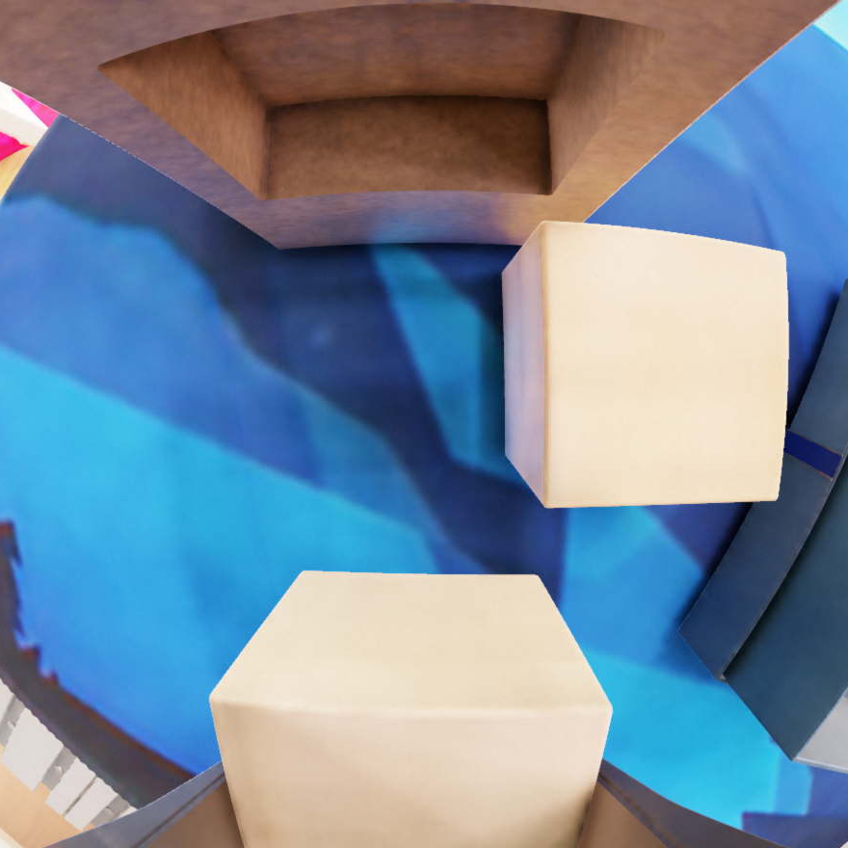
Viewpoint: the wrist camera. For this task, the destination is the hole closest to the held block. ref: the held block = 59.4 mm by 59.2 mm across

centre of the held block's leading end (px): [415, 623]
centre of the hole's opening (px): [390, 128]
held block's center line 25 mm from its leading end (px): [414, 729]
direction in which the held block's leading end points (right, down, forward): [0.01, -0.98, -0.18]
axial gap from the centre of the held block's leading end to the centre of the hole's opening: 86 mm
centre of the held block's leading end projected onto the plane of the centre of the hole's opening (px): [416, 149]

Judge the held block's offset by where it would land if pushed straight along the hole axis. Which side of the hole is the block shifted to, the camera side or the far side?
The far side, 9 mm.

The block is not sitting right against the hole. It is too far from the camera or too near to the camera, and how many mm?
Too far from the camera, by 9 mm.

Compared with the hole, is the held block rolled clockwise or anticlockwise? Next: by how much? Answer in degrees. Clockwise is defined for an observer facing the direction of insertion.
0°

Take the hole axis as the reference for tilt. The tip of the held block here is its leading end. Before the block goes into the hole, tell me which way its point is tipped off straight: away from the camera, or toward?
Away

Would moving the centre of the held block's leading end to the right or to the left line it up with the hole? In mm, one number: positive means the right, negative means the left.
-4

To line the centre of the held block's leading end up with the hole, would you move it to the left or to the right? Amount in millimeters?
left, 4 mm

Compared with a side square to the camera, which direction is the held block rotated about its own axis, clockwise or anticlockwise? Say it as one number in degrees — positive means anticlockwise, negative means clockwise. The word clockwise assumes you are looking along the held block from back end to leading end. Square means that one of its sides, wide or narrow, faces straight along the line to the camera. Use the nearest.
2

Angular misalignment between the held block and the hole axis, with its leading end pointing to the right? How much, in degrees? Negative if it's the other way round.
0
